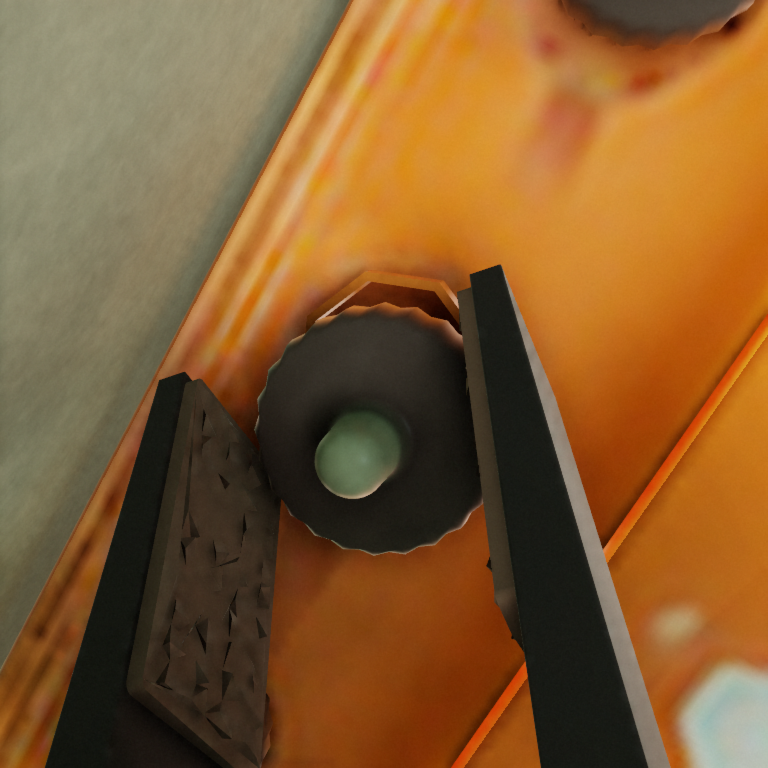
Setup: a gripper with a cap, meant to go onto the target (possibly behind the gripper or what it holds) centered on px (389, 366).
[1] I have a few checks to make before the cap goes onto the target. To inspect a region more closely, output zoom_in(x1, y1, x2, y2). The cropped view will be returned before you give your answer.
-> zoom_in(170, 180, 580, 590)
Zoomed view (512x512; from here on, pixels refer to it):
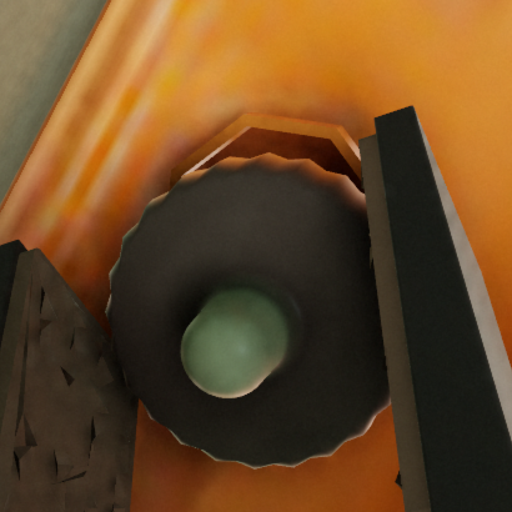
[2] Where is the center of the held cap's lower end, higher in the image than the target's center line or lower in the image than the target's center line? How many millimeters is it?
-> 6.9 mm lower
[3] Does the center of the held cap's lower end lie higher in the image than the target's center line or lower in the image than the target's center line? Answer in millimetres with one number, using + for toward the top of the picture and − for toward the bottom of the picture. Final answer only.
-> -6.9
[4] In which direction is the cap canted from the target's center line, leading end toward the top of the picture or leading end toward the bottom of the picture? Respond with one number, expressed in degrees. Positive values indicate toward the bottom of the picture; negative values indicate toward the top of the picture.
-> -2
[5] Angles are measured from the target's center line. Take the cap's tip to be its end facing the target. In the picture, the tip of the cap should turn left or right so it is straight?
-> left
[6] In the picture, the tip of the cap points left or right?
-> right
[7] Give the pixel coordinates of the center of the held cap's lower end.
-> (270, 302)
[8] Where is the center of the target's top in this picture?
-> (274, 233)
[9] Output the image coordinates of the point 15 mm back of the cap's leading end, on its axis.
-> (241, 335)
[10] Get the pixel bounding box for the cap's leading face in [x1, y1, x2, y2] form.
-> [126, 151, 422, 446]
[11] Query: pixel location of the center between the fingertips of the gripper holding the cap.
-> (237, 268)
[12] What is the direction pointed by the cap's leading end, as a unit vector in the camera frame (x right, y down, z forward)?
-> [0.21, -0.19, 0.96]
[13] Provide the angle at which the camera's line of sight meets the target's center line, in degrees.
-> 12
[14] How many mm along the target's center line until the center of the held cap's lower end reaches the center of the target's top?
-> Hard to tell when looking along the axis: probably 5 to 20 mm. A look from the side would settle it.
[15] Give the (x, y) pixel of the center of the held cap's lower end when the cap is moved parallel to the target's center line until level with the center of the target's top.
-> (282, 287)
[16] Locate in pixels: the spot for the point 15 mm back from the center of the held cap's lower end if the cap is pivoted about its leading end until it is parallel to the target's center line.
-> (247, 332)
